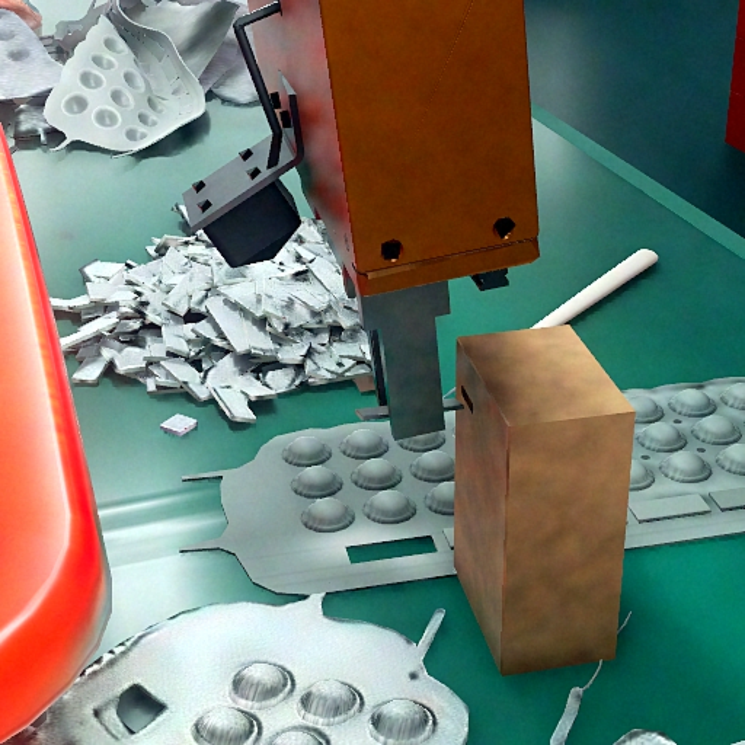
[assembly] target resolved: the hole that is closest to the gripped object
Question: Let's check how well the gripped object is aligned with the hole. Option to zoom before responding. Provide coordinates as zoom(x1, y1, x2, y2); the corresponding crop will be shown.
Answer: zoom(320, 330, 490, 500)
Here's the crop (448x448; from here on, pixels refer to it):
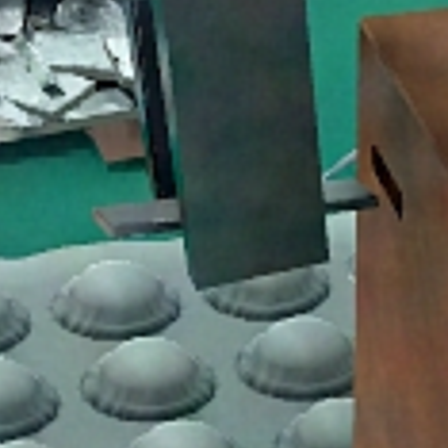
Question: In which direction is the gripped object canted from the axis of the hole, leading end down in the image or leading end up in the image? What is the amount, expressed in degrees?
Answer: 0°
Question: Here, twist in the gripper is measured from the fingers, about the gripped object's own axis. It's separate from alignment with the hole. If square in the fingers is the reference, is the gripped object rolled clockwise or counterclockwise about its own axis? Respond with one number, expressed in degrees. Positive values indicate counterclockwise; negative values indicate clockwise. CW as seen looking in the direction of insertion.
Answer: 17
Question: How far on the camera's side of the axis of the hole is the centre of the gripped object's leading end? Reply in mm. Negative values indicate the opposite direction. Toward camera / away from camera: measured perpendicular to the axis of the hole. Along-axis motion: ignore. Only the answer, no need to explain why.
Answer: -0.2
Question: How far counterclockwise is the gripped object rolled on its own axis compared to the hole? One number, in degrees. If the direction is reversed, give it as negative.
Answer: 17
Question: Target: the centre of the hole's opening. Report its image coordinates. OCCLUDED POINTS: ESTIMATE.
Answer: [387, 181]
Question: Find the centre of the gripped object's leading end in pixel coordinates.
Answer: [366, 192]
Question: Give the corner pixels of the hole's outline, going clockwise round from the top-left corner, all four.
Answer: [372, 141], [402, 195], [402, 222], [372, 168]
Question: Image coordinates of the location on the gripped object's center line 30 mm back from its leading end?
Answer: [118, 221]
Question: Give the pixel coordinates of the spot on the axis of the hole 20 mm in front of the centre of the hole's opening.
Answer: [222, 201]
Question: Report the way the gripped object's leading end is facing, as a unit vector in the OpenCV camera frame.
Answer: [0.98, -0.11, 0.18]
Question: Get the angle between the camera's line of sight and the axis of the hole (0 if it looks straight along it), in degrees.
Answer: 76°
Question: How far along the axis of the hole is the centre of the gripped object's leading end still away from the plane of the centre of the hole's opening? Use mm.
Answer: 2.6 mm
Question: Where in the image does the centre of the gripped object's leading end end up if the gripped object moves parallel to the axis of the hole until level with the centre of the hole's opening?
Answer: [387, 190]
